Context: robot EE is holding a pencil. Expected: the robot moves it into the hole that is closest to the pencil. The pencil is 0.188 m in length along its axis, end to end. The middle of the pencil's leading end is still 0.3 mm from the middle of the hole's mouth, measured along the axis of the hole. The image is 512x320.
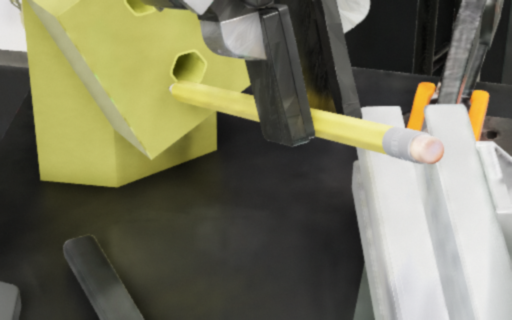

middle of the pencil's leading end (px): (169, 87)
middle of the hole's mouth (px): (188, 68)
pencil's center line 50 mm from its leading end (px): (221, 100)
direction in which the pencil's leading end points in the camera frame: [-0.38, -0.12, 0.92]
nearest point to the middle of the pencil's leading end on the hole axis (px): (189, 68)
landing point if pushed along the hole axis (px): (168, 87)
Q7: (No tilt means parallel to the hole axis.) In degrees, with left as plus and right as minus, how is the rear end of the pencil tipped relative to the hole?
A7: +2°
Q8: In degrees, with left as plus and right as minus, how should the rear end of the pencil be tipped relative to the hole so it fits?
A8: -2°
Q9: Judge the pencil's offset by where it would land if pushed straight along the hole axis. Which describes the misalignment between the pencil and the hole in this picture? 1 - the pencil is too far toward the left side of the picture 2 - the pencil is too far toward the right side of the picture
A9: 1
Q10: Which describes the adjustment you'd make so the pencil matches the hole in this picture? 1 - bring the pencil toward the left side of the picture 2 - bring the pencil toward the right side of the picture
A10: 2
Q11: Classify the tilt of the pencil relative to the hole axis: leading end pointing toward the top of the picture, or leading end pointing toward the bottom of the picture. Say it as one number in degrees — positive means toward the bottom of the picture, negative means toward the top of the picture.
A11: 11
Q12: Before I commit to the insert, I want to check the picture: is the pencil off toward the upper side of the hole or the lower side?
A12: It's off toward the lower side in the picture.
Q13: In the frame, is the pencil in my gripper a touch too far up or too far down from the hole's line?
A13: down
